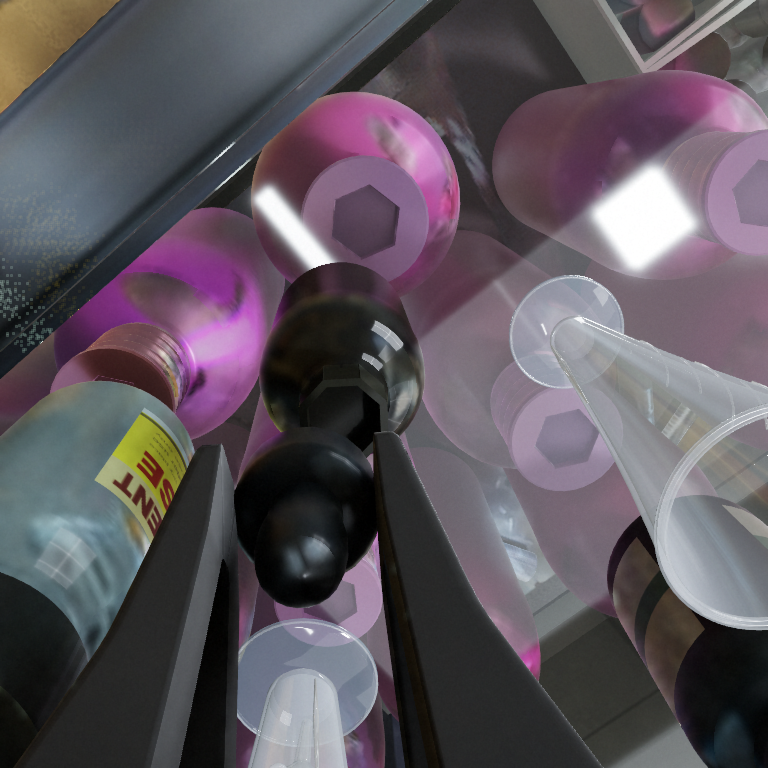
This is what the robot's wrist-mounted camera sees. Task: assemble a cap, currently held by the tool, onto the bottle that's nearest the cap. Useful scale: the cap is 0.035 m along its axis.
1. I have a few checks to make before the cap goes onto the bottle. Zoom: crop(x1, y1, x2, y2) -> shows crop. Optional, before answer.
crop(20, 220, 490, 690)
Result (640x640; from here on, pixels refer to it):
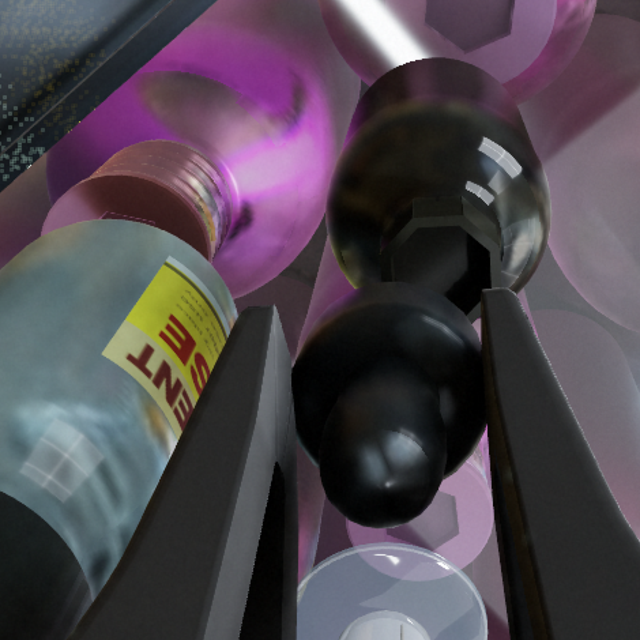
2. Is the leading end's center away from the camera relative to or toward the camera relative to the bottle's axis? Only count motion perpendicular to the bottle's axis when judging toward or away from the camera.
Away
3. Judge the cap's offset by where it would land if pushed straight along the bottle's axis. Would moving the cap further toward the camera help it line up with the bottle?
Yes
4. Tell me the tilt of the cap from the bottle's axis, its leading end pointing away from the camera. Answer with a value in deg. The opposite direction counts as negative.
9
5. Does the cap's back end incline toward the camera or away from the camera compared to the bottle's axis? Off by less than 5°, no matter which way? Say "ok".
Toward
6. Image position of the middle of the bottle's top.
[441, 273]
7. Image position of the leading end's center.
[393, 370]
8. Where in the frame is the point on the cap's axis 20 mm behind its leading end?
[386, 427]
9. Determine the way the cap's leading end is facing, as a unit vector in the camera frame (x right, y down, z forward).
[-0.06, -0.16, 0.99]
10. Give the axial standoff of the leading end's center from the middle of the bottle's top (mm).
18.3 mm
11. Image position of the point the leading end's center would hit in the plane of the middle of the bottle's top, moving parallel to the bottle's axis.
[397, 311]
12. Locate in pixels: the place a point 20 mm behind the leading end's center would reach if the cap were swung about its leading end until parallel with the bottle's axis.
[386, 456]
